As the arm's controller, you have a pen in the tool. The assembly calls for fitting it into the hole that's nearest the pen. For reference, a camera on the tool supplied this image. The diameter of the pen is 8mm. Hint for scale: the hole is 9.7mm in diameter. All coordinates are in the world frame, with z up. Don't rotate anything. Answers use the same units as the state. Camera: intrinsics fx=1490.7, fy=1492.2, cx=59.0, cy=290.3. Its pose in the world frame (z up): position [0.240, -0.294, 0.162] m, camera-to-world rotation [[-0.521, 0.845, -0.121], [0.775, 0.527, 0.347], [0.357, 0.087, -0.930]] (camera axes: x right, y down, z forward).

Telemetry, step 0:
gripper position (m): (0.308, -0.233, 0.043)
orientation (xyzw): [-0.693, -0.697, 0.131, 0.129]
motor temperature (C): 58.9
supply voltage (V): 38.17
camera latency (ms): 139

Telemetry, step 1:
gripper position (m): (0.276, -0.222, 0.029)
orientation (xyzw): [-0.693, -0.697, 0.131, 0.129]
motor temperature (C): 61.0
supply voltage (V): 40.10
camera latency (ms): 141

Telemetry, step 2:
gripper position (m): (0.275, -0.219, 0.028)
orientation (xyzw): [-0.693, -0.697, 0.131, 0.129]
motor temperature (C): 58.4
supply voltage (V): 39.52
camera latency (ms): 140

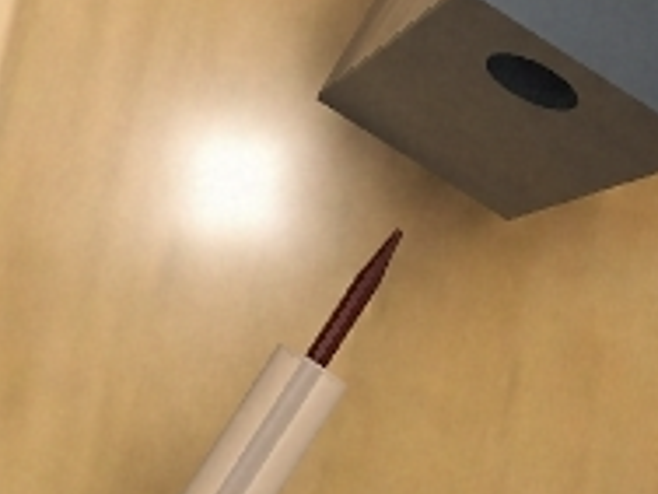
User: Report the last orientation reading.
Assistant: [-0.693, -0.697, 0.131, 0.129]
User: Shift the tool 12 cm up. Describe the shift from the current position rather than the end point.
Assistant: (0.000, 0.000, 0.120)
